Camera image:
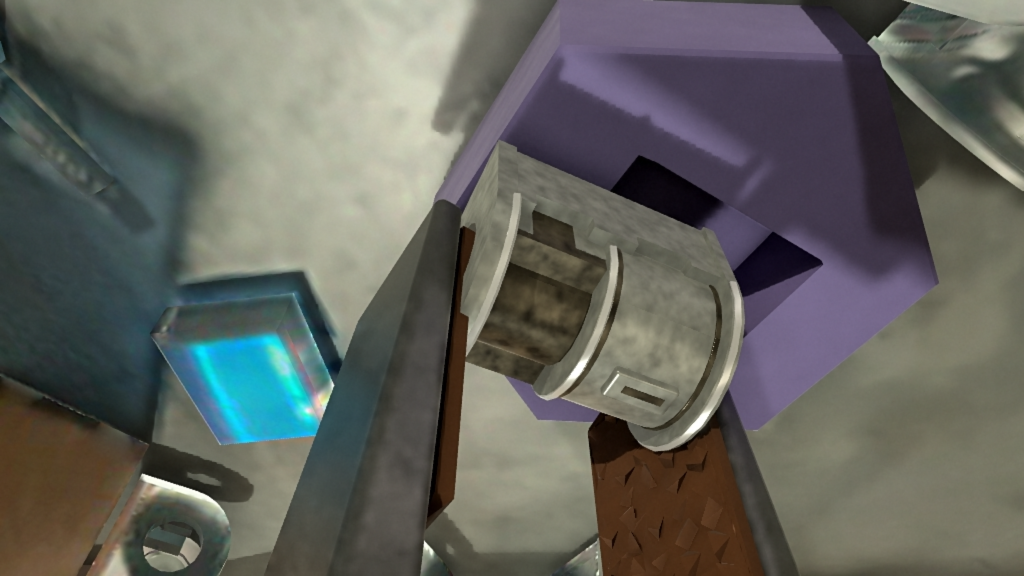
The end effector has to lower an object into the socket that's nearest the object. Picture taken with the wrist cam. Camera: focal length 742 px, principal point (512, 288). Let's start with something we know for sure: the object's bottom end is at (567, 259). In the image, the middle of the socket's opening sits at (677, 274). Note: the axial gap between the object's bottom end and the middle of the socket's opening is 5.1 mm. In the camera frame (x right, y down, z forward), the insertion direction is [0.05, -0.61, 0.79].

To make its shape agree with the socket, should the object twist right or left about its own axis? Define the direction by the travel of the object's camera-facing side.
Right

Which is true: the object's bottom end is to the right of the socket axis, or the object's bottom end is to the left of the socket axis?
Left

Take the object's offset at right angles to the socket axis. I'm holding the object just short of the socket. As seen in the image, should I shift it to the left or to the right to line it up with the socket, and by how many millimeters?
To the right, 17.3 mm

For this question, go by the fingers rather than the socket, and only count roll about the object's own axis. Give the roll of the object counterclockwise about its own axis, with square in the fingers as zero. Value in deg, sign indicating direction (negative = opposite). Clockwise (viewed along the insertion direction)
7

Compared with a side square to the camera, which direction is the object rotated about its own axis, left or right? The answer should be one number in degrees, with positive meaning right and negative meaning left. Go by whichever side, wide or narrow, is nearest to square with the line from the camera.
34

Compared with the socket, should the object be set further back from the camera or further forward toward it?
Further back

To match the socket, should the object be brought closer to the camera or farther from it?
Farther

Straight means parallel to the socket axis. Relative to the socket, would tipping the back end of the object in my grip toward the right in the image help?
No

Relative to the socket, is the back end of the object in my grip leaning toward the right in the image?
Yes

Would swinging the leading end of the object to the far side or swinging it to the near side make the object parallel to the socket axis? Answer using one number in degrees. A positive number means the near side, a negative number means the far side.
2

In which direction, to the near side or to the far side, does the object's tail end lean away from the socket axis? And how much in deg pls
Near side, 2 degrees
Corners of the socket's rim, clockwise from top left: (641, 151), (825, 262), (705, 373), (535, 285)
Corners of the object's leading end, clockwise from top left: (499, 138), (713, 231), (623, 358), (427, 285)
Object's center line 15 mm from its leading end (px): (574, 315)
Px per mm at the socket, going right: 6.1
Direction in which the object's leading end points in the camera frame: [-0.01, -0.57, 0.82]
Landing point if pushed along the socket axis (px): (567, 241)
